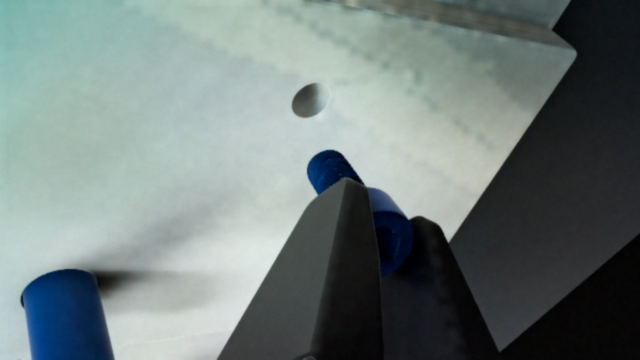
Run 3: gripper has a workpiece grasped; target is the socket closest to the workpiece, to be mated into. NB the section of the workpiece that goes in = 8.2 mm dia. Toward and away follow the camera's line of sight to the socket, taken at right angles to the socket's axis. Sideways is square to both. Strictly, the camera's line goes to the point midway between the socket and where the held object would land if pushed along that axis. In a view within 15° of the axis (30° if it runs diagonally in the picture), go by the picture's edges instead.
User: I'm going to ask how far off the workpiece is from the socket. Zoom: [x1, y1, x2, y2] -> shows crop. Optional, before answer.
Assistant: [190, 40, 370, 220]
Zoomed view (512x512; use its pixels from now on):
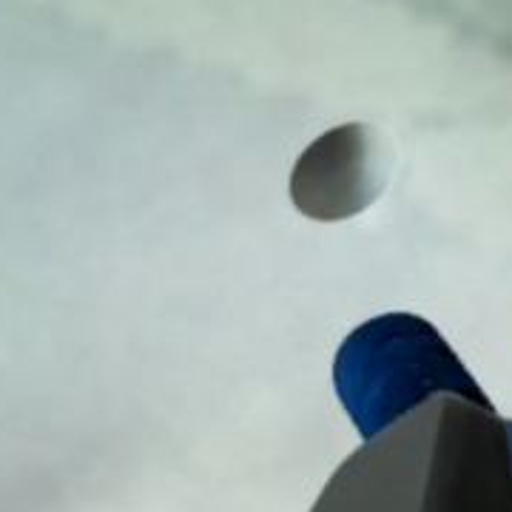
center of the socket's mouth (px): [346, 173]
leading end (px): [386, 362]
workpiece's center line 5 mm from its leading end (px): [407, 394]
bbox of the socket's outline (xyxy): [291, 124, 399, 220]
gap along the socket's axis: 20 mm
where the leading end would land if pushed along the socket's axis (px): [274, 188]
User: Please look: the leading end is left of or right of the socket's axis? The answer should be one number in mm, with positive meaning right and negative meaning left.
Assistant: -5
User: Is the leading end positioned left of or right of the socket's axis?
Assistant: left
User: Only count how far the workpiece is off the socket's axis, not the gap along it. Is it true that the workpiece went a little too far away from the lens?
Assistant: No
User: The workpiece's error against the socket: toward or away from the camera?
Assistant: Toward
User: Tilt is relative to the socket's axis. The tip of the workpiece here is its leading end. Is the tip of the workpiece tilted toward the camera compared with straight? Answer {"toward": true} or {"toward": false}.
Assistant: {"toward": false}
